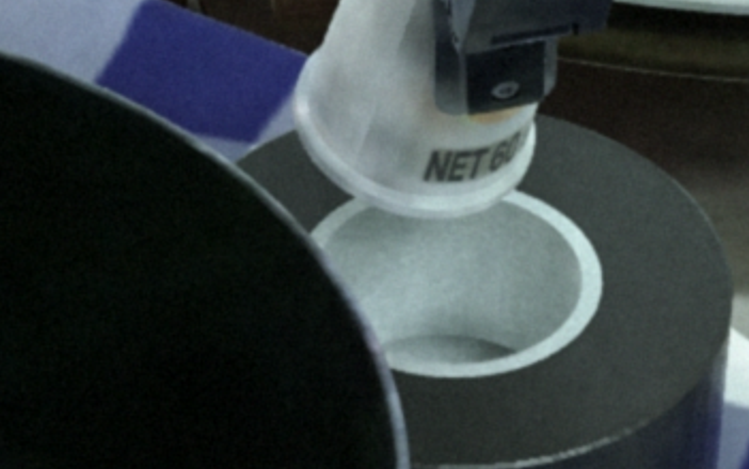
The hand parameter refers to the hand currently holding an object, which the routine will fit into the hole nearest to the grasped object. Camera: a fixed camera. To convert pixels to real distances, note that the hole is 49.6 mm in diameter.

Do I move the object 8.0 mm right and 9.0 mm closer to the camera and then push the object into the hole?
Not yet. Tilt the object's upper end 12° left and 9° farther from the camera, pivoting on its lower end. Then make that move, and slide it straight in.
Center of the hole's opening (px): (449, 275)
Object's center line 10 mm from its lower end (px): (424, 90)
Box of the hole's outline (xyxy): [316, 191, 582, 363]
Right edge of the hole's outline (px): (582, 280)
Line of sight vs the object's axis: 43°
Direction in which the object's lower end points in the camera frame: [-0.23, 0.65, 0.73]
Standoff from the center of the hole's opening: 28.2 mm
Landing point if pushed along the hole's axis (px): (408, 243)
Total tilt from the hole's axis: 15°
